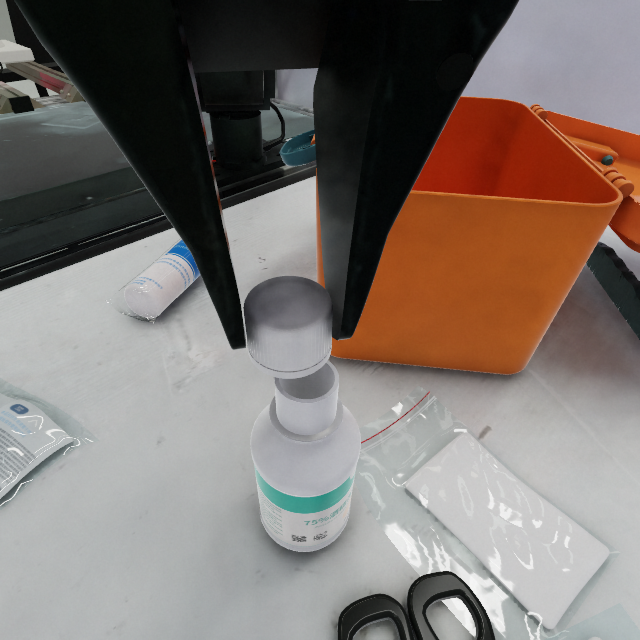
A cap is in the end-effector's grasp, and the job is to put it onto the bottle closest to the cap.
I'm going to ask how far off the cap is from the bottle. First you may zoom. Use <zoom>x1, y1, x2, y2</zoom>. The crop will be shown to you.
<zoom>210, 270, 360, 420</zoom>
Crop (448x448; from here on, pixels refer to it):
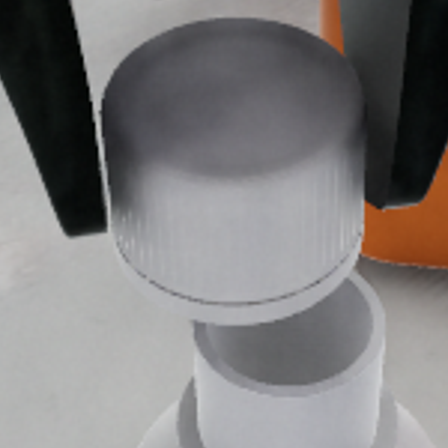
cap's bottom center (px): (238, 227)
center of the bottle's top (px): (289, 319)
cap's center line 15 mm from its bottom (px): (235, 130)
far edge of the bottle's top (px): (287, 250)
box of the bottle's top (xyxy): [193, 251, 384, 396]
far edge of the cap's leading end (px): (240, 142)
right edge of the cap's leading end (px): (362, 226)
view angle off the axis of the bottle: 42°
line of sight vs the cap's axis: 43°
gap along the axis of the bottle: 12 mm
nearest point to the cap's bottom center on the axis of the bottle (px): (290, 245)
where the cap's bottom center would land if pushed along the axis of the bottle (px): (240, 302)
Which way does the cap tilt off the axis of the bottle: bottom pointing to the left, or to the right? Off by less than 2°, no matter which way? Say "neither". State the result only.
neither
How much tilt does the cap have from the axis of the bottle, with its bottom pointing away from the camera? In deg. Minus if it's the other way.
3
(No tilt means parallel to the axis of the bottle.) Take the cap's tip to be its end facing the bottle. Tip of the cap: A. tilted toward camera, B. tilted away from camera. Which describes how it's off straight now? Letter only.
B
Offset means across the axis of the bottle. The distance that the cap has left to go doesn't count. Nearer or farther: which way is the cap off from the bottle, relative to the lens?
Farther
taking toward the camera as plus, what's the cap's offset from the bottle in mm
-3 mm
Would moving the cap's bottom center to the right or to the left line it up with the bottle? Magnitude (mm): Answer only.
6 mm right
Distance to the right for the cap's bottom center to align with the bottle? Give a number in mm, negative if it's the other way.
6
